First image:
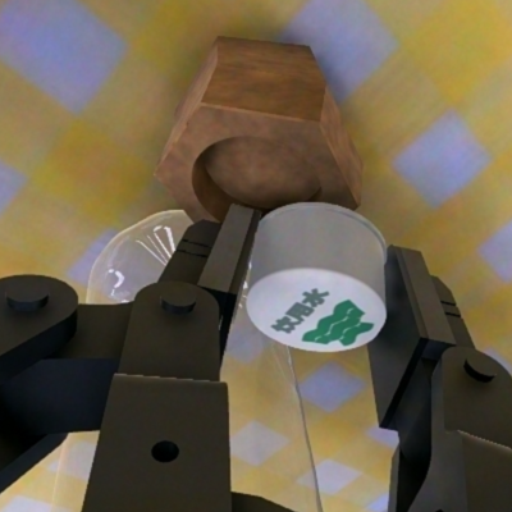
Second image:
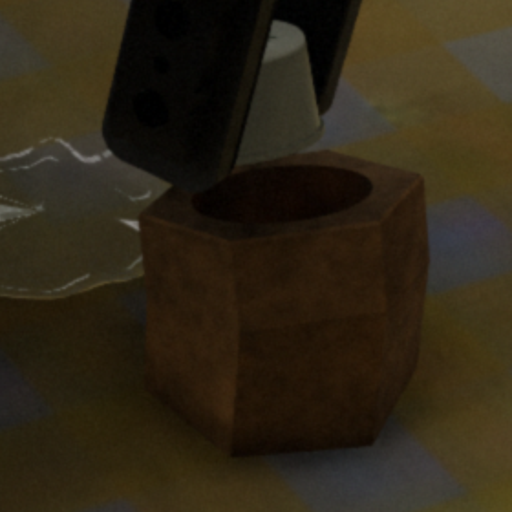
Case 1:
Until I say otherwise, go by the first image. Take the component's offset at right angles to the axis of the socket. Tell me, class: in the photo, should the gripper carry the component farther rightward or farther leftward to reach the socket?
It should carry it farther leftward.
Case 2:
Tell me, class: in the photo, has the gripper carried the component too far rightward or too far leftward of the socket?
It has carried it too far rightward.
